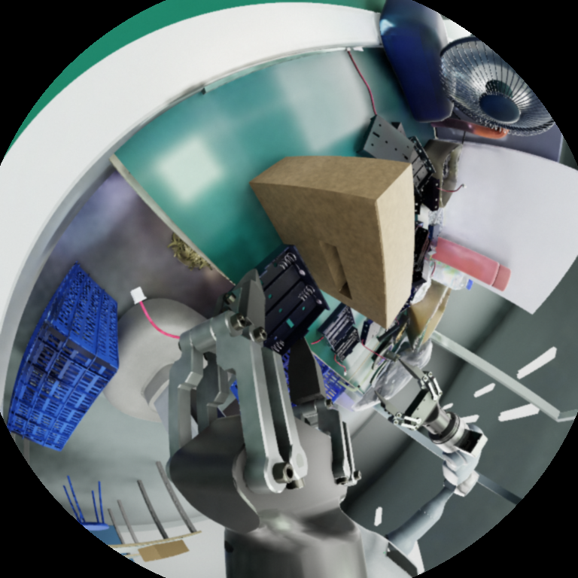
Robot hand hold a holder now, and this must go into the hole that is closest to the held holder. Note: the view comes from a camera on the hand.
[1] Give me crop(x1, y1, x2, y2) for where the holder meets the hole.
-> crop(240, 160, 410, 330)
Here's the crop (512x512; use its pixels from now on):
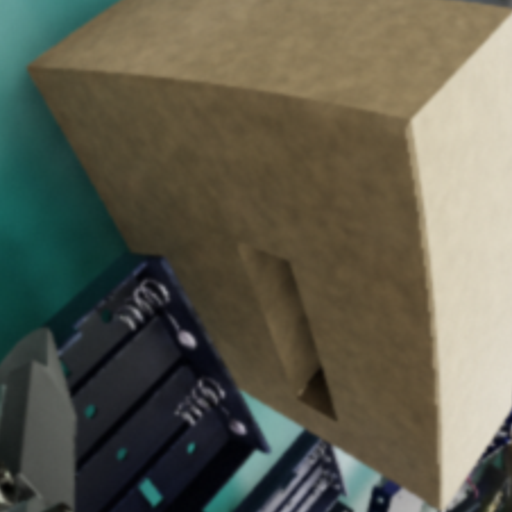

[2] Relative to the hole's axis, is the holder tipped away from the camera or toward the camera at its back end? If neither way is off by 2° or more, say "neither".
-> toward

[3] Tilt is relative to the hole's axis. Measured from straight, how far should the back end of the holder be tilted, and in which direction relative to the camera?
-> 6.3°, away from the camera

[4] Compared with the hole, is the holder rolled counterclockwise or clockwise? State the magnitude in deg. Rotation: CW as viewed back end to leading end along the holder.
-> 13.1° counterclockwise

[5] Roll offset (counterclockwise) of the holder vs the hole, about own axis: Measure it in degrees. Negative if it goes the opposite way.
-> 13.1

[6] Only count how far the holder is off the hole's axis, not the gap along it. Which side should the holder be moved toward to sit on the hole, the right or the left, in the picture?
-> right

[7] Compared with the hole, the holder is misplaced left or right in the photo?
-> Left

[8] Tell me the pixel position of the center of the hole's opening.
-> (293, 341)

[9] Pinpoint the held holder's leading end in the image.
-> (206, 356)

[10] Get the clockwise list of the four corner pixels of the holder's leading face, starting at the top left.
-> (126, 249), (167, 253), (274, 449), (234, 433)

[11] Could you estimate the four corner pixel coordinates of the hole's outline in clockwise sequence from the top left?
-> (234, 239), (289, 261), (338, 422), (295, 398)

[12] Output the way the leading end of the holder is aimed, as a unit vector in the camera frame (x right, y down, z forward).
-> [0.67, -0.68, 0.30]

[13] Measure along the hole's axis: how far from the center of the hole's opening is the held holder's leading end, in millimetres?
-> 18.9 mm

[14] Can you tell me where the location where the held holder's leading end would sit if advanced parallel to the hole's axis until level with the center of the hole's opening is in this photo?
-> (255, 303)

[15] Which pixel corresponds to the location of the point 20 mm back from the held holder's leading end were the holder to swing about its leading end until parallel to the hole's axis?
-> (150, 415)
